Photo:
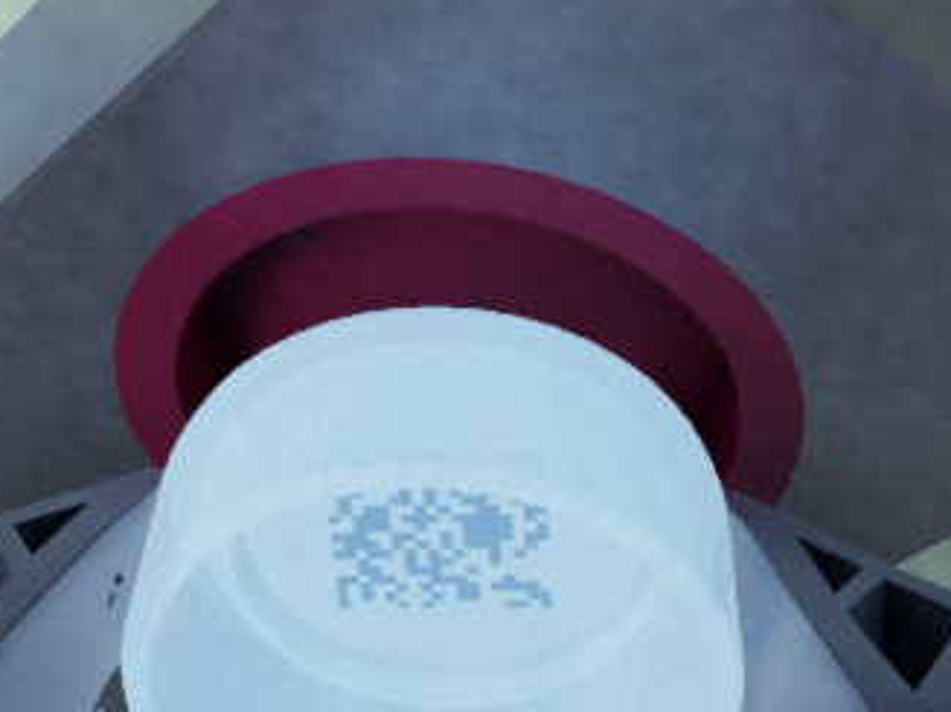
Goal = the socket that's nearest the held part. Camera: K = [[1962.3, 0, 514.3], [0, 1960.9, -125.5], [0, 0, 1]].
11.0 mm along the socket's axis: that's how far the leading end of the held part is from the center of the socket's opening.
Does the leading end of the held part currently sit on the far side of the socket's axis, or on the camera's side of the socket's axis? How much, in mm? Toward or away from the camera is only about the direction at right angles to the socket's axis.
camera's side, 4.8 mm
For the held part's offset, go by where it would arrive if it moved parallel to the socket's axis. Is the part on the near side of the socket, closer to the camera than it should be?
Yes
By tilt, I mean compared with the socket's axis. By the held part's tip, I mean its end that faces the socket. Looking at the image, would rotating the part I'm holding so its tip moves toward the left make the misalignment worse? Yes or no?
Yes
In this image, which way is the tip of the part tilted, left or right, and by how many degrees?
Left, 3 degrees
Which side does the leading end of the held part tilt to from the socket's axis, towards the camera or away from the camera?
away
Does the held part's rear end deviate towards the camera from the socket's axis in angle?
yes
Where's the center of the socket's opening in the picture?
(455, 409)
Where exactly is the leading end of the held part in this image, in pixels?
(444, 510)
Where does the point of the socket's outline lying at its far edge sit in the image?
(430, 575)
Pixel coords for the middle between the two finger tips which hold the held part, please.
(445, 517)
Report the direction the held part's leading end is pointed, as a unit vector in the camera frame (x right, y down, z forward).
[0.02, -0.48, 0.88]
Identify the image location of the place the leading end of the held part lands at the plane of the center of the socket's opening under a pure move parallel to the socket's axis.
(466, 360)
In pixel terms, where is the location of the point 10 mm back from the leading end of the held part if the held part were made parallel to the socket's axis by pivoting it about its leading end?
(421, 667)
